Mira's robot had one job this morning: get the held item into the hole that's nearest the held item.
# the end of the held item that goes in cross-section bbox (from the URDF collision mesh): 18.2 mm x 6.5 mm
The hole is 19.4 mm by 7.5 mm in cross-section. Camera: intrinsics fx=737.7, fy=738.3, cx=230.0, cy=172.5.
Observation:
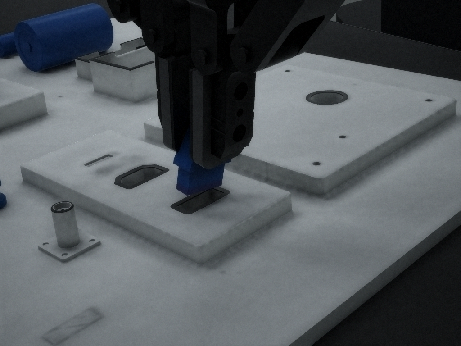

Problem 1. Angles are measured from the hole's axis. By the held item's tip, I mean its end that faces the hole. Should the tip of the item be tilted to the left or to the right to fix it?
The tip should be tilted to the right.
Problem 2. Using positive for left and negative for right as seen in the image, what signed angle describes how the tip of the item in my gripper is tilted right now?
12.1°
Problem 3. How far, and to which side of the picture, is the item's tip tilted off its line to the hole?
12.1° to the left
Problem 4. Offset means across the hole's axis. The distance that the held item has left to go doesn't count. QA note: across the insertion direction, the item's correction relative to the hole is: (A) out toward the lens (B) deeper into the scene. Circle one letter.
B
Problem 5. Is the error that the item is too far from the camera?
No
